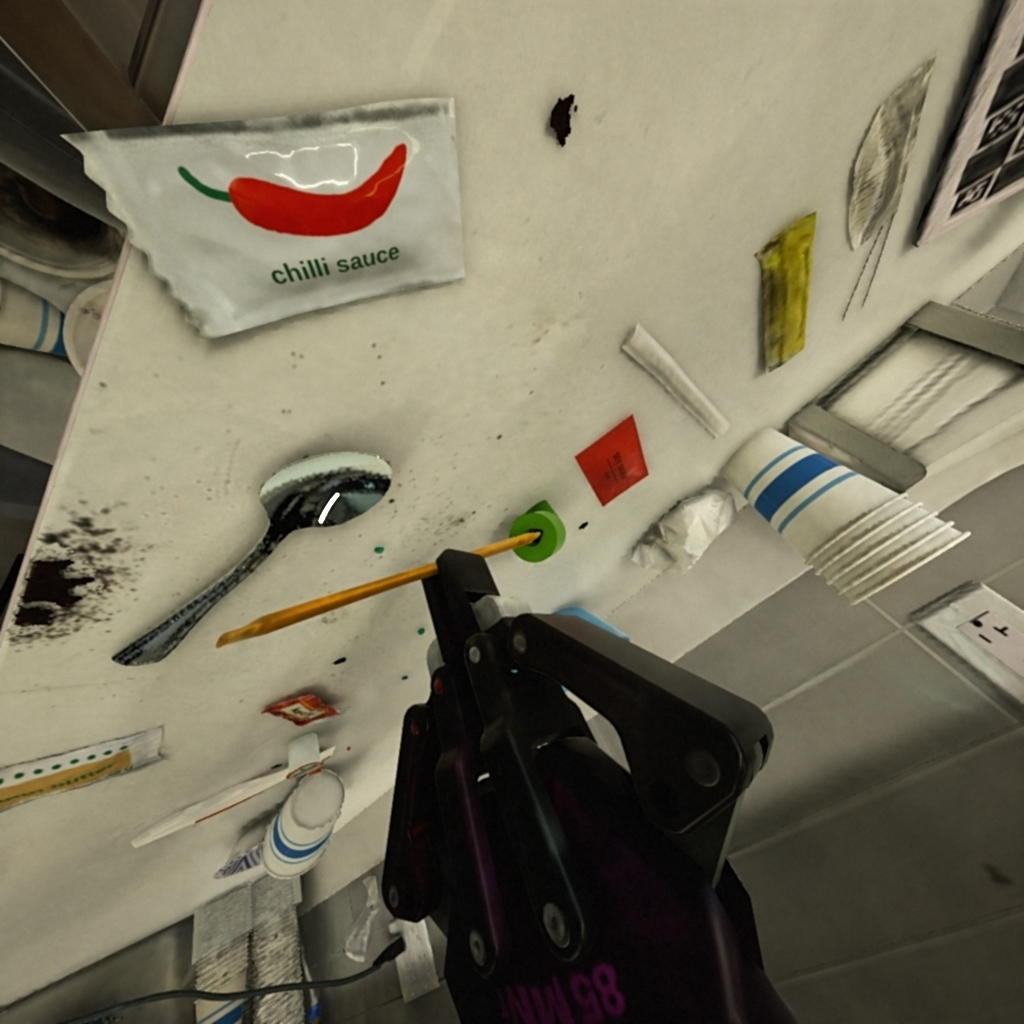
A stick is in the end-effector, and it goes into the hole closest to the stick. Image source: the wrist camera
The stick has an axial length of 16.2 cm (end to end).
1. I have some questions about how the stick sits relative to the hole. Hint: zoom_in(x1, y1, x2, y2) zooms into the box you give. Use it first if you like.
zoom_in(480, 480, 580, 580)
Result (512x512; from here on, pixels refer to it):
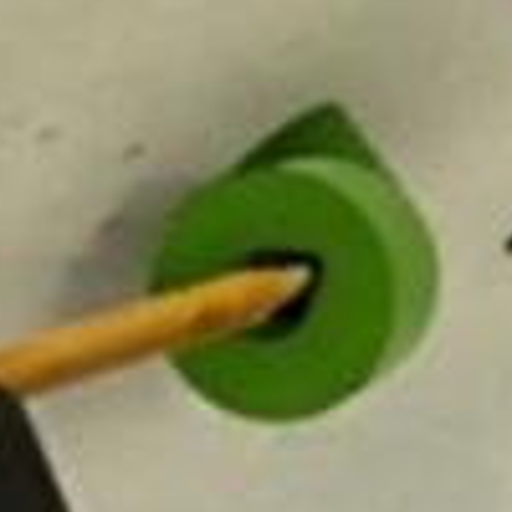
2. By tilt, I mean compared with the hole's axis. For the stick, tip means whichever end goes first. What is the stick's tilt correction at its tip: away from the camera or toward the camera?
The tip needs 10° away from the camera.
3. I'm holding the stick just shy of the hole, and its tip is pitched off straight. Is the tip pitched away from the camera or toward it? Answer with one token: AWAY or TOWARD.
TOWARD
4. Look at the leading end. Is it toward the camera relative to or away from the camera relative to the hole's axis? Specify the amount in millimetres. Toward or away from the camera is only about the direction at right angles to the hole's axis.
Toward, 5.1 mm
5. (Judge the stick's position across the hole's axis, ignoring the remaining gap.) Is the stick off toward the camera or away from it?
toward
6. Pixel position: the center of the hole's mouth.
(268, 294)
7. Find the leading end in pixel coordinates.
(279, 287)
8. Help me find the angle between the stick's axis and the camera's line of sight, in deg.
27°
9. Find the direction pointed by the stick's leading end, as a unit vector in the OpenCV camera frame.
[0.48, -0.08, 0.87]
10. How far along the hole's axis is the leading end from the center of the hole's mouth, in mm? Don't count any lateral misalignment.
10.7 mm
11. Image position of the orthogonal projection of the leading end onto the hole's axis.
(243, 303)
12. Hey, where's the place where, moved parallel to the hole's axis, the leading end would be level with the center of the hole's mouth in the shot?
(303, 279)
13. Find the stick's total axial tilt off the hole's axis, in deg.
10°
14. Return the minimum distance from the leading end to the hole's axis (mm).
5.1 mm
